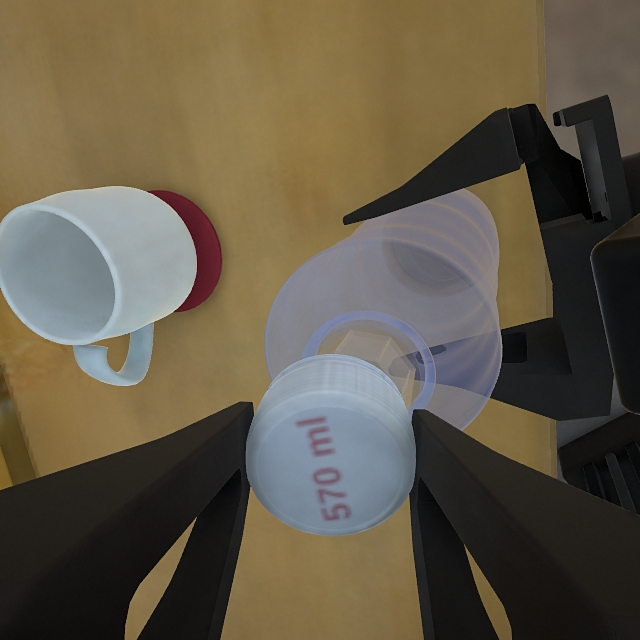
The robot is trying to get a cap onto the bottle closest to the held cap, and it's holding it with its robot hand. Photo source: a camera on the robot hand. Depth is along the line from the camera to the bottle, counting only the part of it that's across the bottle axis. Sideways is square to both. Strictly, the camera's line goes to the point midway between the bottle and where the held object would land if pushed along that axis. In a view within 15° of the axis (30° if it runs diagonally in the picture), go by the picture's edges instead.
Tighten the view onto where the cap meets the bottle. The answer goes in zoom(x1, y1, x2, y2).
zoom(190, 260, 490, 560)
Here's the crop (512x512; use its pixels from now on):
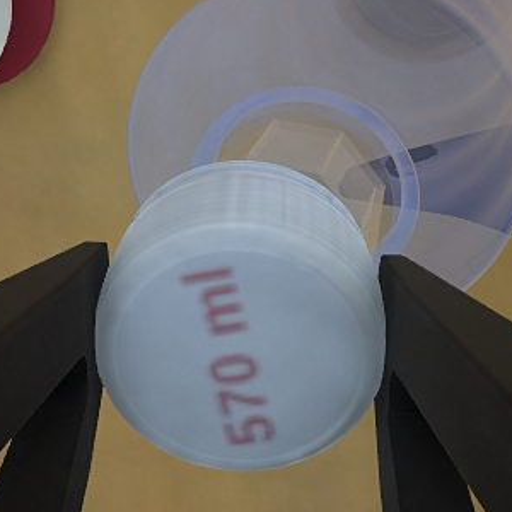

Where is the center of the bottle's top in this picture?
(277, 241)

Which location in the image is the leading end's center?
(244, 272)

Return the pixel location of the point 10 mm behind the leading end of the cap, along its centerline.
(241, 316)

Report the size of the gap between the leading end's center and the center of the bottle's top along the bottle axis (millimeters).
16

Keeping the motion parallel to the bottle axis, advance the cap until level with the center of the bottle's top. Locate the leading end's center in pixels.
(273, 221)

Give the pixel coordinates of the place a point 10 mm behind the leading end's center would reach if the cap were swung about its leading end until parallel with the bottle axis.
(222, 312)

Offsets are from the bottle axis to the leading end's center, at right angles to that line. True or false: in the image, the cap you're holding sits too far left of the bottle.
True

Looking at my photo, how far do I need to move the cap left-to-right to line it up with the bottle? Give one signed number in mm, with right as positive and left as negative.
+2 mm

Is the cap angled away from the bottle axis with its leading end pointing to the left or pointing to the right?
Left

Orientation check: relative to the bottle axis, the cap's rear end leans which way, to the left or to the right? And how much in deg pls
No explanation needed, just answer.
13° right

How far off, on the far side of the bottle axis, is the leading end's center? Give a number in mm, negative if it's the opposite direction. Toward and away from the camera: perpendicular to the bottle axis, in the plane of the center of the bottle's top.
-2
